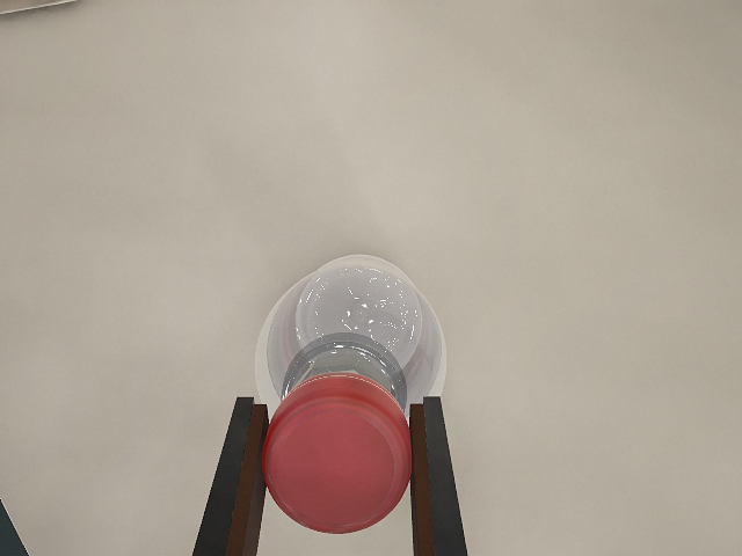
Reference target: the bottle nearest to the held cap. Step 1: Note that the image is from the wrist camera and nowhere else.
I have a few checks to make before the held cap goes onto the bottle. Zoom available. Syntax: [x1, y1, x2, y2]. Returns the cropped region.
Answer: [210, 286, 480, 556]
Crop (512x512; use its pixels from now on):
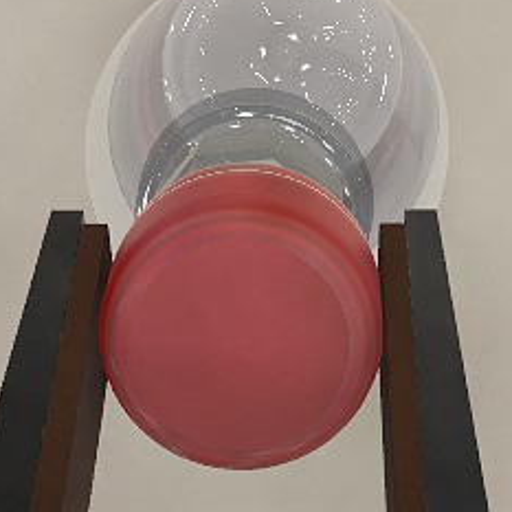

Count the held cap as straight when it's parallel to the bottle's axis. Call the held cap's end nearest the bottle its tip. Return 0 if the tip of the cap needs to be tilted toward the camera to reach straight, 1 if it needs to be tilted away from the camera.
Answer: 1

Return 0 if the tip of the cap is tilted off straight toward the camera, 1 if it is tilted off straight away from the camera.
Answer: 0

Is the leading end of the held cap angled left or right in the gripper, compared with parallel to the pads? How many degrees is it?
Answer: 0°

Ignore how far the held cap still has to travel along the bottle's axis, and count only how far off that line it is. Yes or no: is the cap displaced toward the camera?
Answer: No

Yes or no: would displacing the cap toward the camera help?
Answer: Yes

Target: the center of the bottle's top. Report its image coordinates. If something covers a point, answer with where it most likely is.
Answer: [246, 251]

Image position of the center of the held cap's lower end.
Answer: [246, 287]

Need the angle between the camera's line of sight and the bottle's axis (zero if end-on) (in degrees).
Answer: 15

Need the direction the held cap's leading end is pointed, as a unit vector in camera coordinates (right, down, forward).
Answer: [0.00, -0.14, 0.99]

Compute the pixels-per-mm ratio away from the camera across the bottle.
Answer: 7.9

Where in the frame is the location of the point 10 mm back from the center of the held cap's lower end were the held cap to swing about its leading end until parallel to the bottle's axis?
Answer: [241, 312]

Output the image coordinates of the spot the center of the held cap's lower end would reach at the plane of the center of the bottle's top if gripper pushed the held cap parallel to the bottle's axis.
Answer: [248, 277]
